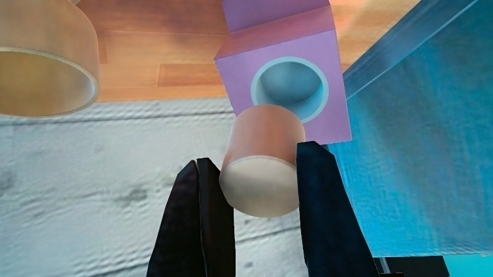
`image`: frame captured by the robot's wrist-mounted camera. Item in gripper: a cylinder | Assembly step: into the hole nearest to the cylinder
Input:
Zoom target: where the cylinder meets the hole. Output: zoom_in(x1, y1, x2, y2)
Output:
zoom_in(190, 30, 390, 230)
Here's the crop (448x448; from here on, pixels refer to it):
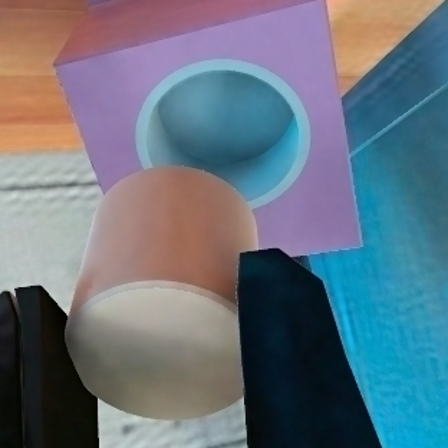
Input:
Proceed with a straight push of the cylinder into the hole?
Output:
Not yet. Tilt the cylinder's tail end 3° to the left, pivoting on its leading end. Move the cylinder 0.61 cm to the right and 0.64 cm toward the viewer. Then push it straight in.
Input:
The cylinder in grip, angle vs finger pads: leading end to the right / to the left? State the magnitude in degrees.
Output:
1° right
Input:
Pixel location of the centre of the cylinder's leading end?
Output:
(173, 236)
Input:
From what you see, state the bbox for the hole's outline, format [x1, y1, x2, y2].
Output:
[145, 69, 299, 205]
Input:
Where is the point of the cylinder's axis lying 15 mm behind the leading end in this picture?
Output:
(168, 293)
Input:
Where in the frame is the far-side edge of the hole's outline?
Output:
(210, 204)
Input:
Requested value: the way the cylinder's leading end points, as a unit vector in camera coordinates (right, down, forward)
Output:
[0.11, -0.61, 0.79]
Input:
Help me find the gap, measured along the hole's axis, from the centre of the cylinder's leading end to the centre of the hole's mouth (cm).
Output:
2.39
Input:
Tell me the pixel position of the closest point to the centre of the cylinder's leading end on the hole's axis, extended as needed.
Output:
(213, 211)
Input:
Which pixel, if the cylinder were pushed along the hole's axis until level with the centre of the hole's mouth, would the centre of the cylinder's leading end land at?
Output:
(186, 166)
